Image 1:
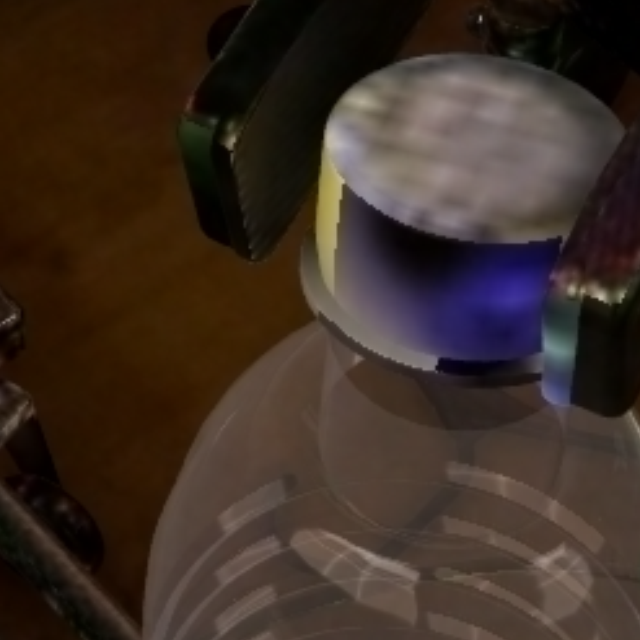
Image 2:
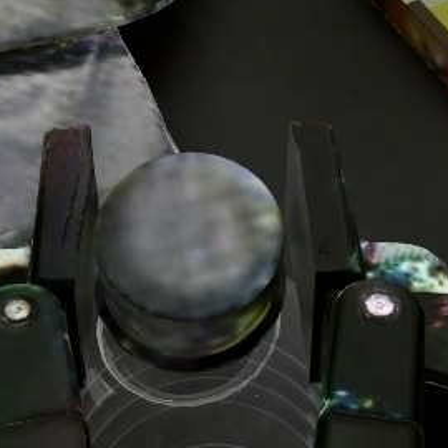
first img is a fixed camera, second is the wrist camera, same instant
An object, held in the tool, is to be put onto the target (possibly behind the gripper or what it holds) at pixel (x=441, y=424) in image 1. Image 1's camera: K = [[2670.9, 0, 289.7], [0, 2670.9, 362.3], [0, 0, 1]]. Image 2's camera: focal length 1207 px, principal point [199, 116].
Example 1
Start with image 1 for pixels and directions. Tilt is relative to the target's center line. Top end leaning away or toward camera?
away
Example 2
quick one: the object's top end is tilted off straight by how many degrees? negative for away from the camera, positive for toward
-10°
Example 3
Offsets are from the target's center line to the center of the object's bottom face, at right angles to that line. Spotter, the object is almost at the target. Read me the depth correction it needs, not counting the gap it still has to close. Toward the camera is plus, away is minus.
+4 mm
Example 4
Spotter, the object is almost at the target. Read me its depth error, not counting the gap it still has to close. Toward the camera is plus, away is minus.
-4 mm
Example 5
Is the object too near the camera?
No
